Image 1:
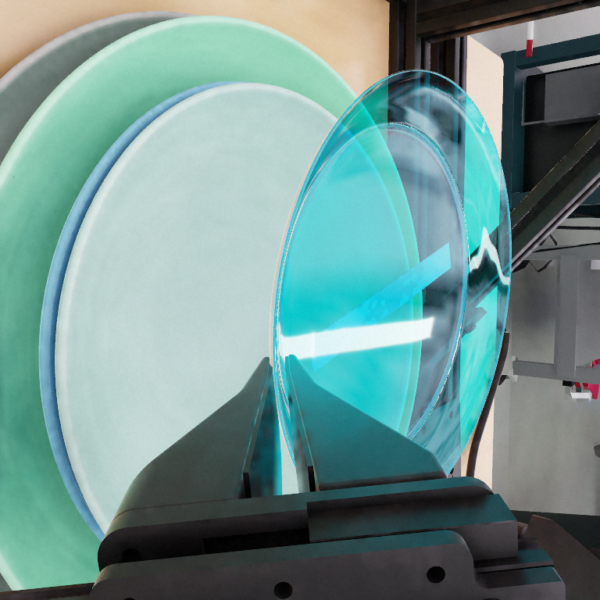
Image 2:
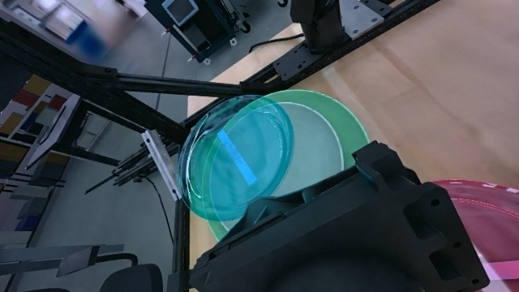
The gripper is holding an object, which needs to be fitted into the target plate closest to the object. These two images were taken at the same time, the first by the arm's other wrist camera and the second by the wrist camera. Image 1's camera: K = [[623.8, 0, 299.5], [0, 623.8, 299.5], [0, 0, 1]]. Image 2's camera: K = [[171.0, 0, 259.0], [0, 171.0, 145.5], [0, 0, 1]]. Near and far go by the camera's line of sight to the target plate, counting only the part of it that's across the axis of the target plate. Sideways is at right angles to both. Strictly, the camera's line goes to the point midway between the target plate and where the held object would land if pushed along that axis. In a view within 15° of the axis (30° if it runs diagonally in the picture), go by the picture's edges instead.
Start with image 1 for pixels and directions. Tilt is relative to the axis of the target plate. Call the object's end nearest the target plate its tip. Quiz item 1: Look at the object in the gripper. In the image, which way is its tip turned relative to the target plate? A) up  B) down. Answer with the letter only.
A
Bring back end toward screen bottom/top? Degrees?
Toward screen top, 5°
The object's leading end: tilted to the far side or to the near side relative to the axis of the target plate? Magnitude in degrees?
0°
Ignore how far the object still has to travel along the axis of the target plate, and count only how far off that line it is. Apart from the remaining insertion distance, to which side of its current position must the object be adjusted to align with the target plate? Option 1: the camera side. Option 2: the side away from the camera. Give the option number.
1
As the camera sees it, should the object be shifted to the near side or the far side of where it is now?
the near side
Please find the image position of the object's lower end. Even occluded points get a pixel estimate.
[388, 299]
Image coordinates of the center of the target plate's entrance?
[286, 338]
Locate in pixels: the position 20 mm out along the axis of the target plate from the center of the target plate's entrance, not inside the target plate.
[326, 342]
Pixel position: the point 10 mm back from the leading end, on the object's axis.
[412, 303]
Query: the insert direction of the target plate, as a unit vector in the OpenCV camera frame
[-0.78, -0.04, 0.63]
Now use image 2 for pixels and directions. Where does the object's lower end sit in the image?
[234, 153]
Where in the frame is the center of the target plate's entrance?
[263, 164]
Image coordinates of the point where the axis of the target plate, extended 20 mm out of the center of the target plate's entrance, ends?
[256, 159]
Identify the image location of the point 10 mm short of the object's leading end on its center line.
[230, 150]
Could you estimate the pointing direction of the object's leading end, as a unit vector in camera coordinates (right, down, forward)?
[0.41, 0.41, 0.81]
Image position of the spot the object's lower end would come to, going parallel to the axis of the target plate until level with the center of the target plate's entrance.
[252, 164]
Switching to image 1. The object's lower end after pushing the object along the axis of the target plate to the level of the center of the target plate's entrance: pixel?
[300, 295]
